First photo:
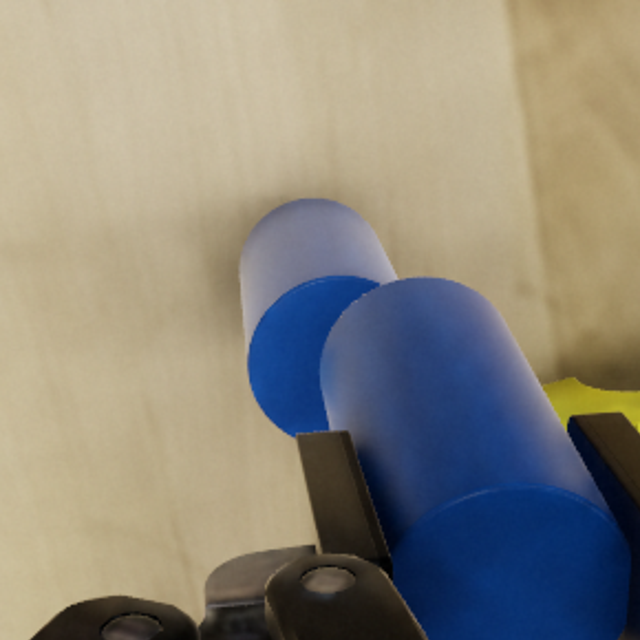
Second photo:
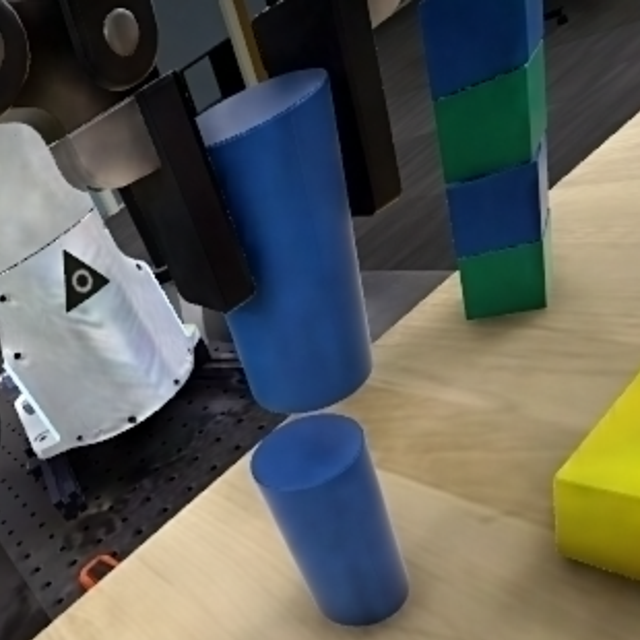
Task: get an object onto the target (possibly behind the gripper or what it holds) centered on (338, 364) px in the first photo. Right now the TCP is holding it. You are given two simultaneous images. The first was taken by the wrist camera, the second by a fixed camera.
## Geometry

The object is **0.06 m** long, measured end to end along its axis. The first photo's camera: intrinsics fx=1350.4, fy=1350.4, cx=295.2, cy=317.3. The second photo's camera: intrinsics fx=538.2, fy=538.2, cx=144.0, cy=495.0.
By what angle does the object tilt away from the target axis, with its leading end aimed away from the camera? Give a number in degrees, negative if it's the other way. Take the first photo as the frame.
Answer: -6.6
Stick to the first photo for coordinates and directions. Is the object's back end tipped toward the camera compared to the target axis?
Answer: No
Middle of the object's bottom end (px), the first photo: (416, 366)
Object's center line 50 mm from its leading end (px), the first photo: (487, 552)
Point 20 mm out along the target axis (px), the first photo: (351, 409)
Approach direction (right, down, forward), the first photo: [-0.06, -0.29, 0.95]
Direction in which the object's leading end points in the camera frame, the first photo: [-0.08, -0.40, 0.91]
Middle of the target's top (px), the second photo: (304, 449)
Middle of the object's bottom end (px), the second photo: (310, 375)
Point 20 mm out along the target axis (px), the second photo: (279, 386)
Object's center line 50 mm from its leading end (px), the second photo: (256, 165)
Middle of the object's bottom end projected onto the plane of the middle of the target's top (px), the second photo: (326, 420)
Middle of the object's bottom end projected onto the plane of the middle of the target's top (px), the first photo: (403, 336)
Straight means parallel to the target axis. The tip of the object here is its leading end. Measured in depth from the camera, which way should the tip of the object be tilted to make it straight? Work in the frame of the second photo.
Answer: Toward the camera
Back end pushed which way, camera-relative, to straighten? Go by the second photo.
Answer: Away from the camera.
